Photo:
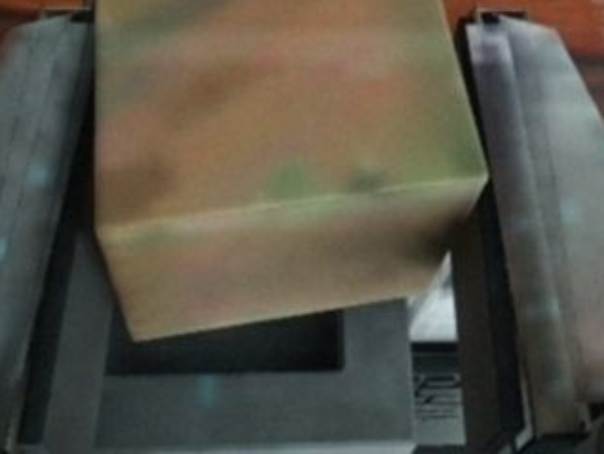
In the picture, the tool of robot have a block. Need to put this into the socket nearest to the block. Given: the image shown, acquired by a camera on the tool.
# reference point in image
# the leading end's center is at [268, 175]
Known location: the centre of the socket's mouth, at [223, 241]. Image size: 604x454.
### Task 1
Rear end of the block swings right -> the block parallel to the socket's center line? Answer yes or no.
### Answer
no

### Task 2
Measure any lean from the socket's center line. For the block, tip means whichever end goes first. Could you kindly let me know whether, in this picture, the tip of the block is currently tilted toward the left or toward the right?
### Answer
The tip is tilted toward the left.

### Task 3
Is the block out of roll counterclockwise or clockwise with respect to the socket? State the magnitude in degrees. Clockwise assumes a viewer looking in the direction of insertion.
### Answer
9° counterclockwise

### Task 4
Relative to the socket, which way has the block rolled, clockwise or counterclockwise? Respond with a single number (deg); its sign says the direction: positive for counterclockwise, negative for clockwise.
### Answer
9

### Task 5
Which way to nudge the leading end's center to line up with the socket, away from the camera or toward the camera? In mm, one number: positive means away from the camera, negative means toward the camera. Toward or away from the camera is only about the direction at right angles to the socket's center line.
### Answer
3.0

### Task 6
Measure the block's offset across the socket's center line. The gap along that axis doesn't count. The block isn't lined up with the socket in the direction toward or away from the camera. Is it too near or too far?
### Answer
Too near

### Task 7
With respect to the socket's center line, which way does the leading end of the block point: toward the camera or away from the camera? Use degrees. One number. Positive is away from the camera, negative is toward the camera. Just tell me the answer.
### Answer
1

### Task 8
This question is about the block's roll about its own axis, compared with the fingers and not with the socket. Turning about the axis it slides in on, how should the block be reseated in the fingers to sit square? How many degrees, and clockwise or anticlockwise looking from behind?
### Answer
9 degrees clockwise

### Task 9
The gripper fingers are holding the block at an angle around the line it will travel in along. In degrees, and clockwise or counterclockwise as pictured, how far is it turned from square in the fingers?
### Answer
9 degrees, counterclockwise

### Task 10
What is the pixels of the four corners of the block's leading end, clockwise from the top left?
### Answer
[126, 70], [375, 44], [428, 294], [131, 343]

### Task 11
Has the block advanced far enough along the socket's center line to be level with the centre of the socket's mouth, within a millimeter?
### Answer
no

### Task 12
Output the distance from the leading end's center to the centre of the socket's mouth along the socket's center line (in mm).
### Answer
27.0

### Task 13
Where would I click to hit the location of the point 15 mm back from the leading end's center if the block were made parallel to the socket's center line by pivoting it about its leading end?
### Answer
[268, 111]
